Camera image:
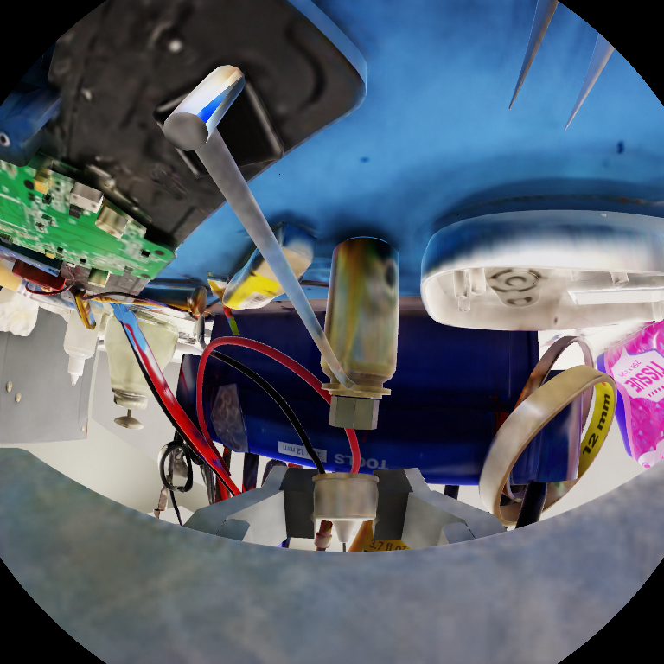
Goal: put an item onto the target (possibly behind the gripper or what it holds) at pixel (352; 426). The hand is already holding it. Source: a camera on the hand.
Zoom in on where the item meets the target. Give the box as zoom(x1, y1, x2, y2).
zoom(230, 390, 440, 600)
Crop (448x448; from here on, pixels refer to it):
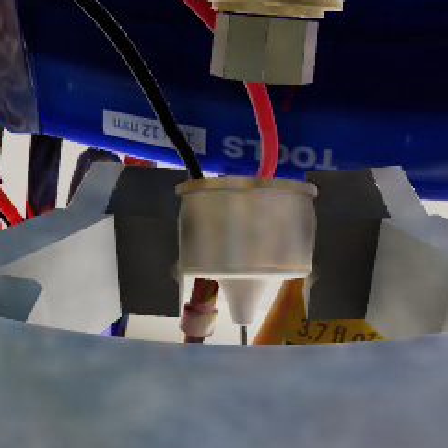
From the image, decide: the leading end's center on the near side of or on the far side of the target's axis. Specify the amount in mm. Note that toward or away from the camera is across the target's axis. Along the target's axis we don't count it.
Can't tell exactly from this view: somewhere between 8.0 mm to the near side and 4.0 mm to the far side. A closer look or another angle would help.
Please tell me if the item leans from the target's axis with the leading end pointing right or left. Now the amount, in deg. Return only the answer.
5 degrees left
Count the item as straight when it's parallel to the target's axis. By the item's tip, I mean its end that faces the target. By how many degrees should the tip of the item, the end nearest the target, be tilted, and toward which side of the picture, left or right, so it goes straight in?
5° to the right
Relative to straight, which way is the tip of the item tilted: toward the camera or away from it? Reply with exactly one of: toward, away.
away
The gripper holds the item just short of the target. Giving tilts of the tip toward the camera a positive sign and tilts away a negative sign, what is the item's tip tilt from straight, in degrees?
-28°
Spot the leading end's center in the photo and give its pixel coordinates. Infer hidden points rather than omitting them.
(246, 191)
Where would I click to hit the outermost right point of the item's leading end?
(317, 190)
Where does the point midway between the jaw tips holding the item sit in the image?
(245, 203)
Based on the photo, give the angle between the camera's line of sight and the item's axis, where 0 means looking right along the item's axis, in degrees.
79
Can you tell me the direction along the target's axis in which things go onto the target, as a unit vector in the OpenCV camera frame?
[0.10, -0.97, 0.24]
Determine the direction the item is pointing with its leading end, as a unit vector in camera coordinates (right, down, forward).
[0.04, -0.75, 0.67]
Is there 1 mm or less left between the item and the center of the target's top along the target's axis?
no
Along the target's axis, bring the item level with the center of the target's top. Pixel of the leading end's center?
(258, 76)
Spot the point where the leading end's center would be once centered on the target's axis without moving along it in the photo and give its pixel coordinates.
(248, 194)
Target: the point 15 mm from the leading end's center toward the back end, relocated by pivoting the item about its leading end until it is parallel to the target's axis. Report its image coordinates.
(235, 284)
